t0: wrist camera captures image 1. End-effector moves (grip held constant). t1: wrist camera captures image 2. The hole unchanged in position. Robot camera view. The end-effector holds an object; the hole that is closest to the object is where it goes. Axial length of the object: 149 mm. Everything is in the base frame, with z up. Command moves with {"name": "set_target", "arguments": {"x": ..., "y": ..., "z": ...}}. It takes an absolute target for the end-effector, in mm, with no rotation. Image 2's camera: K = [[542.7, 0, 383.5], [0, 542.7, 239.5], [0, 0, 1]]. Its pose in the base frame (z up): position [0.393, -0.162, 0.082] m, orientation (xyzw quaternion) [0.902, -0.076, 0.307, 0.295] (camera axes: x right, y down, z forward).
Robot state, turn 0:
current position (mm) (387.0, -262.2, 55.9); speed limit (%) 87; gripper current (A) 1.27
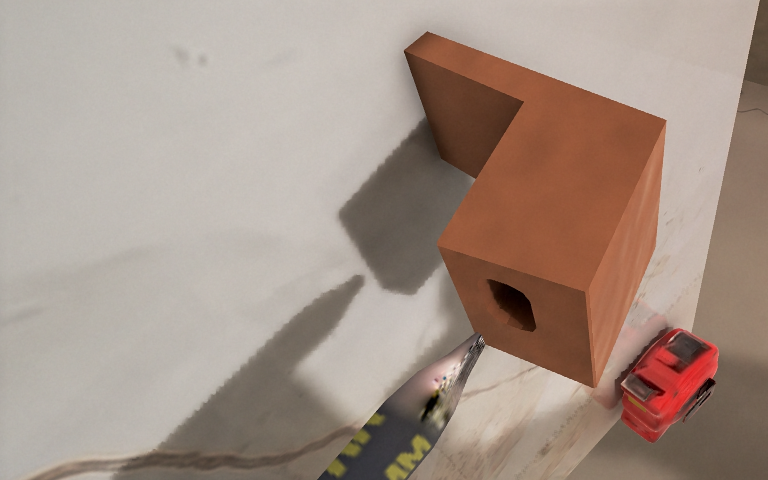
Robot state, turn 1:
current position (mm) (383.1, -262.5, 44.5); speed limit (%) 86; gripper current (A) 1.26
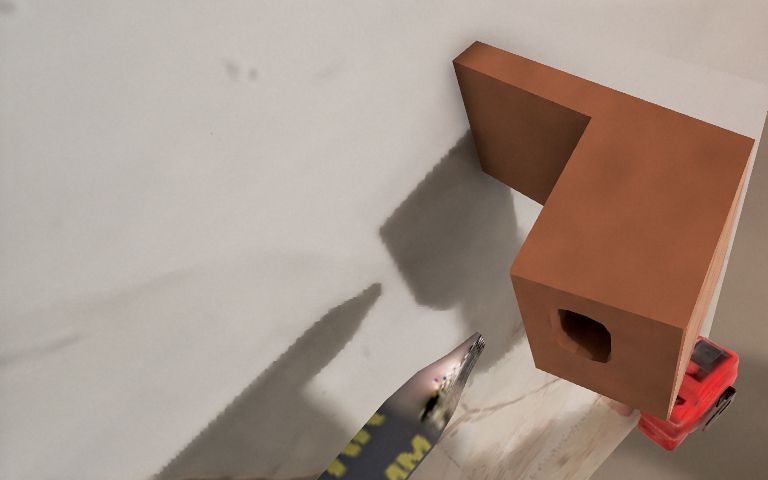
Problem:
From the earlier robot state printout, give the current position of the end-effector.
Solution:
(383.1, -262.5, 44.5)
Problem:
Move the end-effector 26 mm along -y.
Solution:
{"name": "set_target", "arguments": {"x": 383.1, "y": -288.5, "z": 44.5}}
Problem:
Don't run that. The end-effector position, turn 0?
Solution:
(387.0, -262.2, 55.9)
